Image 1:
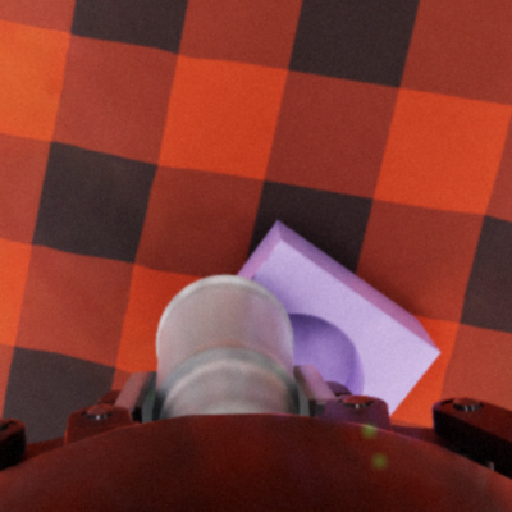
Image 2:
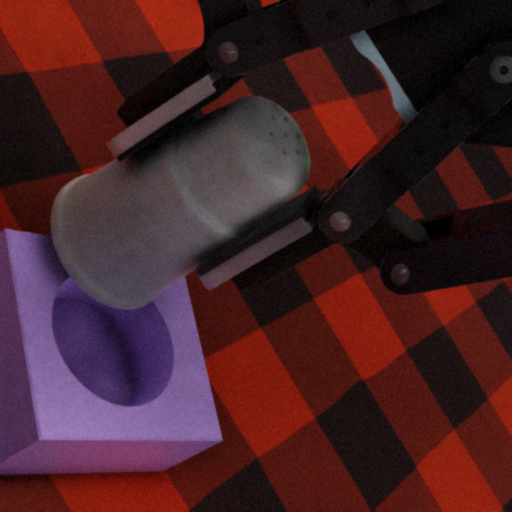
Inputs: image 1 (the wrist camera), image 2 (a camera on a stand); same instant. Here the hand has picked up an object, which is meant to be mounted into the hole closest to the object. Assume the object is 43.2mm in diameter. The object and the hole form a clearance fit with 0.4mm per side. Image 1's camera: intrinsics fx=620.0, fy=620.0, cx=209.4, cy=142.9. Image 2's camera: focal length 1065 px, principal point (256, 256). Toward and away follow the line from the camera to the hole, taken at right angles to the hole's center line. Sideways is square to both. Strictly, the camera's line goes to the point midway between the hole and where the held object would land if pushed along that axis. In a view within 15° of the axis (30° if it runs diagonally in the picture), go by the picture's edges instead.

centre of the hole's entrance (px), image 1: (296, 378)
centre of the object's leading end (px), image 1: (224, 340)
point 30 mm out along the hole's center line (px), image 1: (302, 429)
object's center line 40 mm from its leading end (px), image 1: (227, 405)
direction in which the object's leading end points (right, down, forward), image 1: [0.00, -0.09, 1.00]
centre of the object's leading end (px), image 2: (108, 243)
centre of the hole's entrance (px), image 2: (115, 336)
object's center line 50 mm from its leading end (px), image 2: (225, 172)
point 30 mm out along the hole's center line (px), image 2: (180, 293)
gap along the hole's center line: 6.2 mm
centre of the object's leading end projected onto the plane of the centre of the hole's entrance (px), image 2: (95, 252)
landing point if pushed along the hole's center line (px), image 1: (225, 332)
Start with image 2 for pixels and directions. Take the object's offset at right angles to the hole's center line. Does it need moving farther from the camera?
No.
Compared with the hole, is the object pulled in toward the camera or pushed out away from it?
Pushed out
